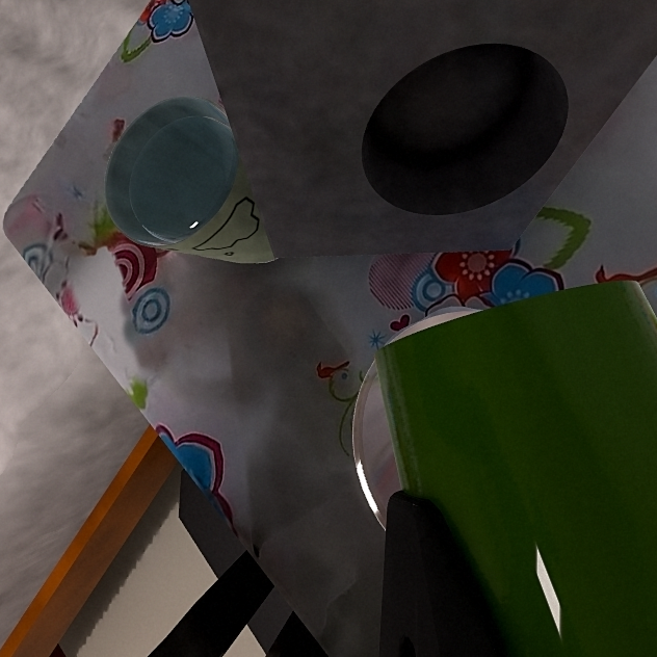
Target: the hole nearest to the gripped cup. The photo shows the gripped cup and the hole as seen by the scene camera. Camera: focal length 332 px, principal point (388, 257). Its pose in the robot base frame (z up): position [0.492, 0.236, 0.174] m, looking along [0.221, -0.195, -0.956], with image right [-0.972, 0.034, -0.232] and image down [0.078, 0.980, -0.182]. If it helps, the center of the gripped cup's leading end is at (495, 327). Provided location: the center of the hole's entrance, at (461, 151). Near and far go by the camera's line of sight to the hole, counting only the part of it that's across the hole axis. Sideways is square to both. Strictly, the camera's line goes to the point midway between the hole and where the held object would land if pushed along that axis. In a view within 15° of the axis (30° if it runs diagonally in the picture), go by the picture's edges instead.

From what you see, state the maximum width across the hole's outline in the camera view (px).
218
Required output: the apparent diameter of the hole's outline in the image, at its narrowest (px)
155
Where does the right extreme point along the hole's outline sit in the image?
(568, 110)
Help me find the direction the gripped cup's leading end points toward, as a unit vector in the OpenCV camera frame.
[-0.22, -0.90, 0.37]
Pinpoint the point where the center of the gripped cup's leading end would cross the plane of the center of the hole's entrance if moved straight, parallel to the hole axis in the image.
(450, 171)
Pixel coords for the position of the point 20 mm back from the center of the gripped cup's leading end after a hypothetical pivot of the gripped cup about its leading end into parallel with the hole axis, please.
(527, 435)
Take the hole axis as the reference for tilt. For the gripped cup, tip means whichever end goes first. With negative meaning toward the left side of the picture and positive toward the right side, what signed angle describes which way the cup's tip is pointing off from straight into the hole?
-3°
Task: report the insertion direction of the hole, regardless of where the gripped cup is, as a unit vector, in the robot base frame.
[0.16, -0.93, -0.32]
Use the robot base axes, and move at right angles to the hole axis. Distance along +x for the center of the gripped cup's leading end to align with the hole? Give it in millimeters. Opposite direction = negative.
-3.4
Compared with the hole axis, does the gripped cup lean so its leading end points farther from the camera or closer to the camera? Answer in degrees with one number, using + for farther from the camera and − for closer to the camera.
-11
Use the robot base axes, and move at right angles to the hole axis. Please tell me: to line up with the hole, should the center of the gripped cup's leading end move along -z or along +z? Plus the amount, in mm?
6.0 mm +z
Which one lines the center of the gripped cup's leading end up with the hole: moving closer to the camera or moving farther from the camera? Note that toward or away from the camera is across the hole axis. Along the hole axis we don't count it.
Closer
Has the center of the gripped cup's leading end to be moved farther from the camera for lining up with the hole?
No
